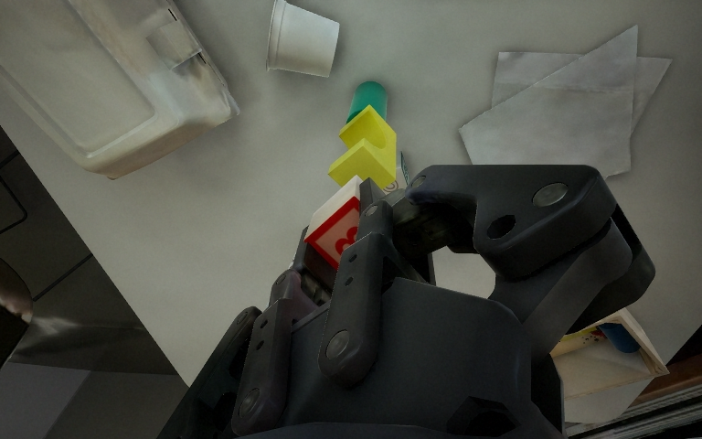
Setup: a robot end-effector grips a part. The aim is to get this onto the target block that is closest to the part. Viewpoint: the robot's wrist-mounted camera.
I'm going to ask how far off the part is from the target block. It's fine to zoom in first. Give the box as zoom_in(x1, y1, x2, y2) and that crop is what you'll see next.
zoom_in(230, 110, 440, 320)
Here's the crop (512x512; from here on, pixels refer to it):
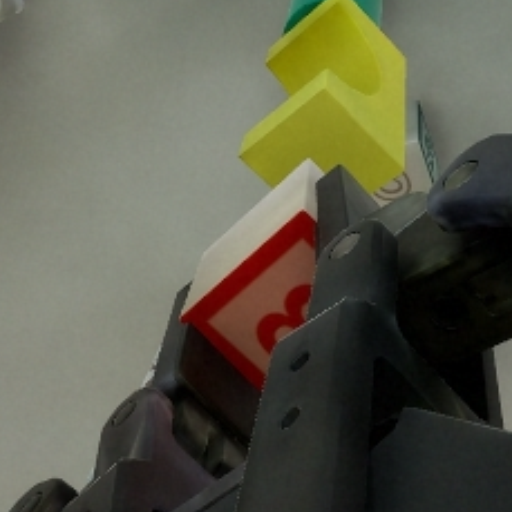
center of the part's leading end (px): (306, 257)
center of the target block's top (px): (321, 163)
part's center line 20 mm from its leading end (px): (302, 299)
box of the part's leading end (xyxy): [201, 156, 411, 349]
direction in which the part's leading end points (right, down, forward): [0.04, -0.40, 0.92]
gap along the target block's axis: 38.9 mm
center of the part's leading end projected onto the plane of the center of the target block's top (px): (321, 156)
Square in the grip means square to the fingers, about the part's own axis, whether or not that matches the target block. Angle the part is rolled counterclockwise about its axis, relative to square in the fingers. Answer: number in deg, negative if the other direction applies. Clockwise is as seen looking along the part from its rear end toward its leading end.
3
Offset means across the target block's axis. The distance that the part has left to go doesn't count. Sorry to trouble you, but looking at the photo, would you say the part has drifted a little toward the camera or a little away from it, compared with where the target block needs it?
toward
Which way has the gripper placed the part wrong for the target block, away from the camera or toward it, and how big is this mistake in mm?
Toward the camera, 2.0 mm.
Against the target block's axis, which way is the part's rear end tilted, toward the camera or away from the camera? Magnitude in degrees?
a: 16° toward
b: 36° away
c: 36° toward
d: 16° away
a
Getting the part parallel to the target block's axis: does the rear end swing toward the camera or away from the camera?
away
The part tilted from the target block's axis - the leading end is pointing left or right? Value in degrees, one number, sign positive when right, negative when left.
-1
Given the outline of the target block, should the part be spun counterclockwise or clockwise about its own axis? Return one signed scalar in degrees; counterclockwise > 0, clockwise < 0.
-1
